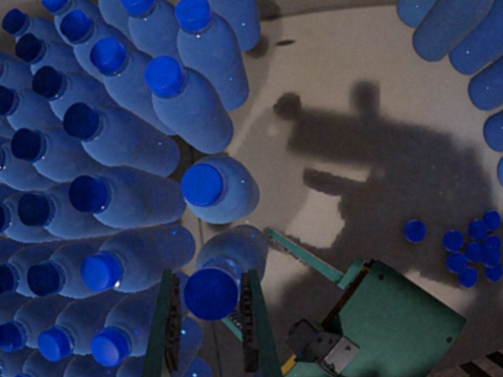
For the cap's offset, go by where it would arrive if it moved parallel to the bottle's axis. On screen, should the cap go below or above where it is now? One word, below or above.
below
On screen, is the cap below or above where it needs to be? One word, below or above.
above
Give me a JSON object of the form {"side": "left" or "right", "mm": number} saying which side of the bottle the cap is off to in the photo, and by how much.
{"side": "right", "mm": 2}
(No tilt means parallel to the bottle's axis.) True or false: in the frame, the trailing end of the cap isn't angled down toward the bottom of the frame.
True
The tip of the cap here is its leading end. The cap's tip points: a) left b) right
a
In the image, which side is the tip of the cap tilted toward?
Left
